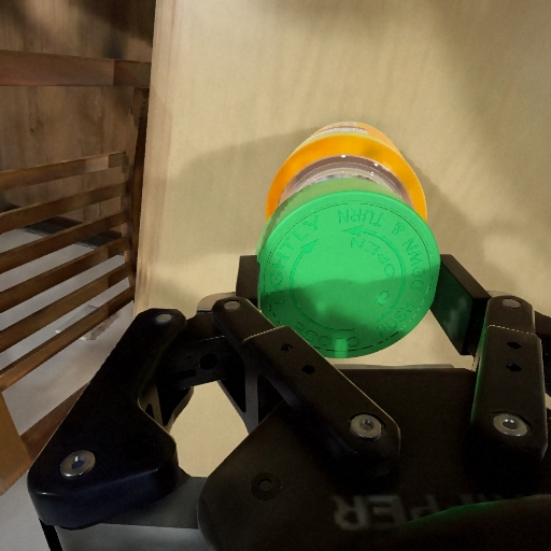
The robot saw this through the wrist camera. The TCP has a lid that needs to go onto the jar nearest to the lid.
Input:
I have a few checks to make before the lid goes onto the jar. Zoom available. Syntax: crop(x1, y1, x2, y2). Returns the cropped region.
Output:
crop(190, 170, 430, 410)
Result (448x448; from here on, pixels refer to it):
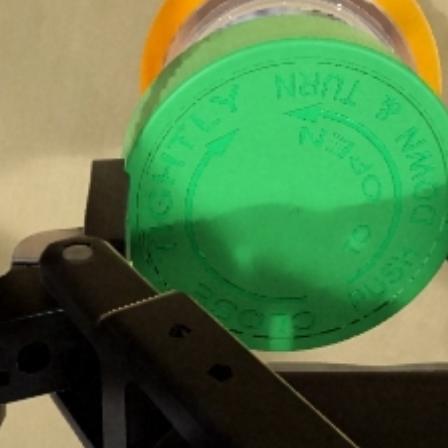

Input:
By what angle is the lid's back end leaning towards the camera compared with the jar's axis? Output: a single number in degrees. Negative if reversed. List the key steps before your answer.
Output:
Leading end at [278, 173]
10 mm back along its center line: [286, 192]
If it were straight, that would be at [276, 191]
The difference has a component of 0.9 px away from the camera
At about 4.4 px/mm, that's 0.9 / 4.4 = 0.2 mm
Its back end leans asin(0.2 / 10) = 1° that way, so its leading end points towards the camera
Answer: -1

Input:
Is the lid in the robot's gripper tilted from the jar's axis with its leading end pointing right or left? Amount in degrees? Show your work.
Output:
Leading end at [278, 173]
10 mm back along its center line: [286, 192]
If it were straight, that would be at [276, 191]
The difference has a component of 9.6 px right
At about 4.83 px/mm, that's 9.6 / 4.83 = 2.0 mm
Its back end leans asin(2.0 / 10) = 12° that way, so its leading end points left
Answer: Left, 12 deg

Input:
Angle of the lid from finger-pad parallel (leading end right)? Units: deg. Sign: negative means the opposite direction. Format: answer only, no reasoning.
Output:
0
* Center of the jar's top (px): [283, 130]
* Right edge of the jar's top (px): [409, 141]
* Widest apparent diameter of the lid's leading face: 321 px
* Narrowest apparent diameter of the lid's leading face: 287 px
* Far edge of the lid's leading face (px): [263, 307]
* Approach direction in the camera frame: [0.18, -0.39, 0.90]
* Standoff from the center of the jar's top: 30.1 mm
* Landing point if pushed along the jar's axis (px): [283, 130]
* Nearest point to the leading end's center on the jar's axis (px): [279, 173]
